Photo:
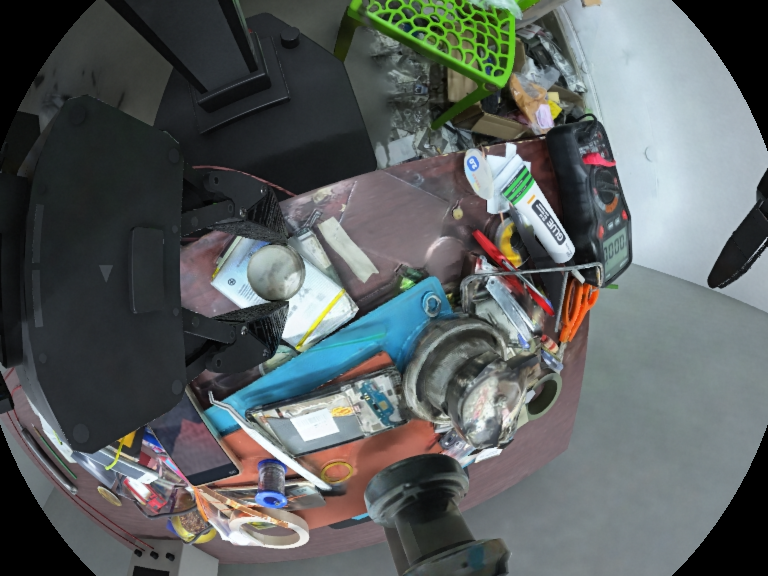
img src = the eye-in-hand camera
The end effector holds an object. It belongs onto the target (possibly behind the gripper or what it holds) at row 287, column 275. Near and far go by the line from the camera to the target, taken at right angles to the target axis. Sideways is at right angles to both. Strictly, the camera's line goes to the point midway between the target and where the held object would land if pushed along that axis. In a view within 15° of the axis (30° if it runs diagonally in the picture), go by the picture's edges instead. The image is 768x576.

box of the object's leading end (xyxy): [250, 243, 305, 301]
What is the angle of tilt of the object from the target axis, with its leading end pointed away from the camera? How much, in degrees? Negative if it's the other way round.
12.0
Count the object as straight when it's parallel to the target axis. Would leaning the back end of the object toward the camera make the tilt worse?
Yes
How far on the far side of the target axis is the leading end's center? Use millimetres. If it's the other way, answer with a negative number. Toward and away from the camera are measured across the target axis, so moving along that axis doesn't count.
-15.6
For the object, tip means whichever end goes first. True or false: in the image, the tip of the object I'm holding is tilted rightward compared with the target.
True
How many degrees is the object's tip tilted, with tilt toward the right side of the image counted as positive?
5.9°
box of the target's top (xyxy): [209, 217, 345, 348]
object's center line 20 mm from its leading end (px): (274, 272)
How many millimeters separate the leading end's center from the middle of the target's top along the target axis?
Unclear from this far: probably 4 to 28 mm. A closer look would help.
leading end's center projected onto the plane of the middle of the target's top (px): (280, 268)
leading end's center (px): (277, 272)
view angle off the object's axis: 7.1 degrees
